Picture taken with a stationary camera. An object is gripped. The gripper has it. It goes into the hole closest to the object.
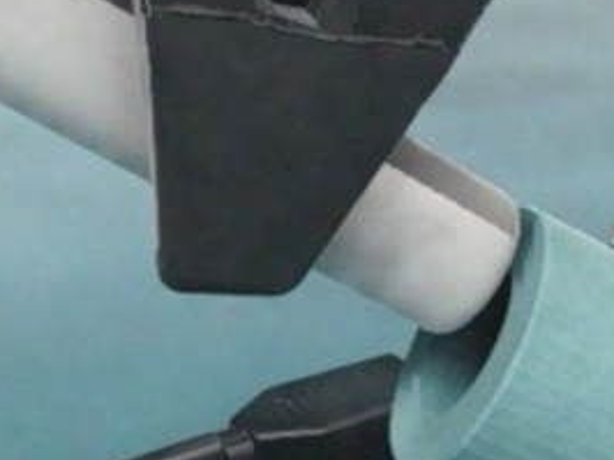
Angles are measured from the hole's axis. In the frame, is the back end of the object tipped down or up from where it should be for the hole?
up
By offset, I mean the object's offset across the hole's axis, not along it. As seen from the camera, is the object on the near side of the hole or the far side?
far
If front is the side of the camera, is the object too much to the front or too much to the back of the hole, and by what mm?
Too much to the back, 1.1 mm.
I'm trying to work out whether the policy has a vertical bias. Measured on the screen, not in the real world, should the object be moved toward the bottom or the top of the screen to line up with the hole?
Bottom
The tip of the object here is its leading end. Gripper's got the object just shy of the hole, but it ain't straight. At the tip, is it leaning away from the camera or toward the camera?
Away
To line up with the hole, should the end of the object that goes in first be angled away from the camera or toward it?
toward
